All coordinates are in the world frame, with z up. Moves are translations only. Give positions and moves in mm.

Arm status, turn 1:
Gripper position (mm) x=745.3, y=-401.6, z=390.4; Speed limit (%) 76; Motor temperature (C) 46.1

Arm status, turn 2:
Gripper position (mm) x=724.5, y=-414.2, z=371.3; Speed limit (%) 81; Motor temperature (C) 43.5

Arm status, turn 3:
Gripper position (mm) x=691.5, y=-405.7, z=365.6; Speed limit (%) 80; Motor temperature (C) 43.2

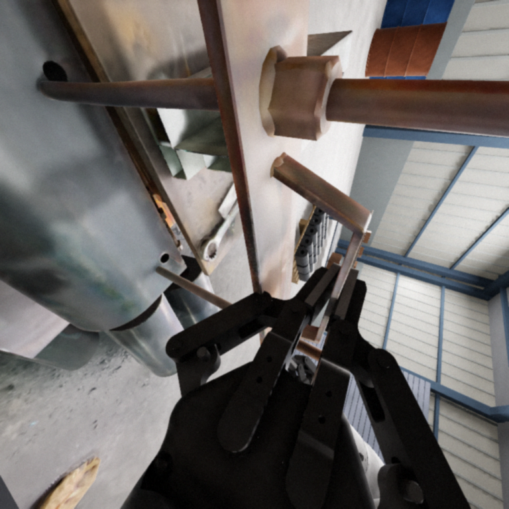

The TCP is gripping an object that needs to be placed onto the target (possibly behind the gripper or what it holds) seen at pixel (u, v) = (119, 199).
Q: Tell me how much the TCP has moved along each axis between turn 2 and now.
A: x=-33.0, y=8.5, z=-5.7
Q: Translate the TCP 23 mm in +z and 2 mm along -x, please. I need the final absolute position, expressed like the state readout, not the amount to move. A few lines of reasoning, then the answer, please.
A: Now at x=691.5, y=-405.7, z=365.6
Move by x=-2.0, y=0.0, z=23.0
x: 691.5 - 2.0 = 689.5
y: -405.7 + 0.0 = -405.7
z: 365.6 + 23.0 = 388.6
Answer: x=689.5, y=-405.7, z=388.6
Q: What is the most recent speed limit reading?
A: 80%
